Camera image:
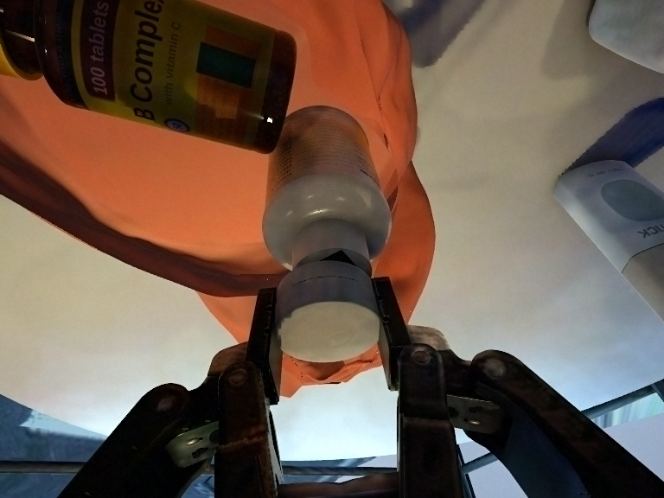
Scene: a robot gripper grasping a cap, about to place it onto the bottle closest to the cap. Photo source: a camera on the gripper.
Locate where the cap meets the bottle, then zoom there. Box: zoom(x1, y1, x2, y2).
zoom(240, 210, 420, 390)
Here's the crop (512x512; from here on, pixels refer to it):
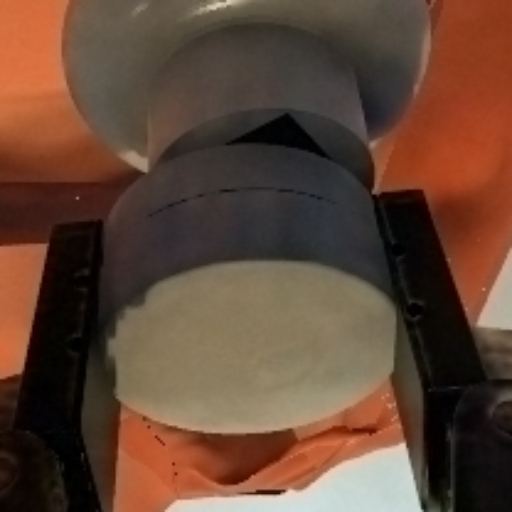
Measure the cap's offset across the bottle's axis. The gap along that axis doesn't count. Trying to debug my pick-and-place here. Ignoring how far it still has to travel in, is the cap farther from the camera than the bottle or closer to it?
Farther
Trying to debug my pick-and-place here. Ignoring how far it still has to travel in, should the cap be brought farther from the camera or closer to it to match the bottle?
Closer
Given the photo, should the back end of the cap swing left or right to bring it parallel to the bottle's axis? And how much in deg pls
Right, 1°
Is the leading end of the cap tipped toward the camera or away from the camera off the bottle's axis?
Away
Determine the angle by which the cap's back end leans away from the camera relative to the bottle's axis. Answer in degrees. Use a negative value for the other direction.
-2
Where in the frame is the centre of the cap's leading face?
(242, 239)
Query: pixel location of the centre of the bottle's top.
(262, 188)
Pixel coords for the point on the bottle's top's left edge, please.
(148, 200)
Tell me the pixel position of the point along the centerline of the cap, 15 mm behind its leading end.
(249, 330)
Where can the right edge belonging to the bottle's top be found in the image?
(376, 176)
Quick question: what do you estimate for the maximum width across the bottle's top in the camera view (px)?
228 px
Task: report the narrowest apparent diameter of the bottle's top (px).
145 px
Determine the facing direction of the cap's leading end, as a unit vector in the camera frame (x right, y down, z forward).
[-0.07, -0.69, 0.72]
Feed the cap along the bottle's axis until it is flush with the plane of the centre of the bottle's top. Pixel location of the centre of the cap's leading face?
(241, 224)
